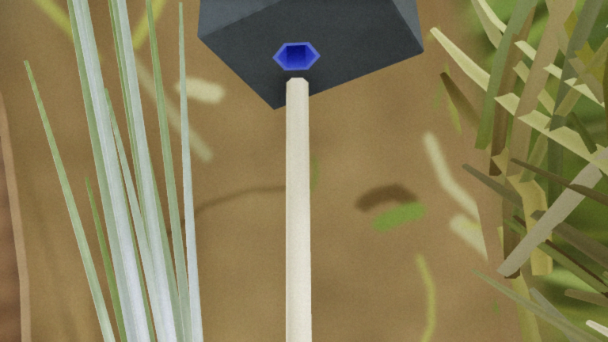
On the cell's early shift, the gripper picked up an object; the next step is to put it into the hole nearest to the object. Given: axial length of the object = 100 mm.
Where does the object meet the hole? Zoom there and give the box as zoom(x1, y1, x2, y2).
zoom(160, 10, 390, 240)
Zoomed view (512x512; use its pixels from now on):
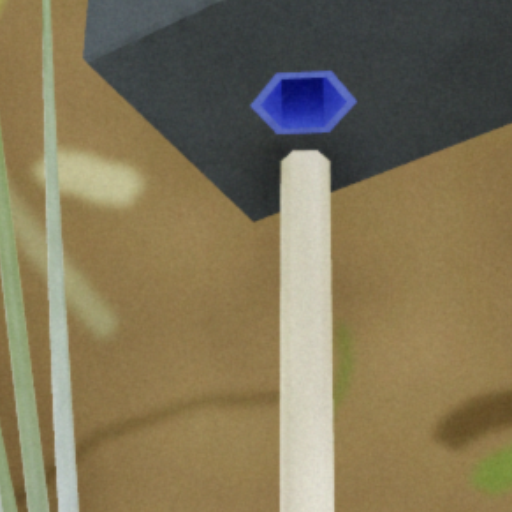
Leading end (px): (305, 161)
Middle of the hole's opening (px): (303, 103)
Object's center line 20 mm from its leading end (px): (306, 350)
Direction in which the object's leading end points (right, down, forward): [-0.01, -0.93, 0.37]
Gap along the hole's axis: 3.3 mm
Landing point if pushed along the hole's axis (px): (304, 135)
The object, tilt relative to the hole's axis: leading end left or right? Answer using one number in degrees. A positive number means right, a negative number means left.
1
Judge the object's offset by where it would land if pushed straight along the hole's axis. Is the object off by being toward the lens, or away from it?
Away from the lens, 4.7 mm.
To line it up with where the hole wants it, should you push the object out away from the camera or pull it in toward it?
Pull in
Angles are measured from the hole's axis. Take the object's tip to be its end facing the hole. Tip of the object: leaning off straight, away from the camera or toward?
Toward
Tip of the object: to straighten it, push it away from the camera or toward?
Away
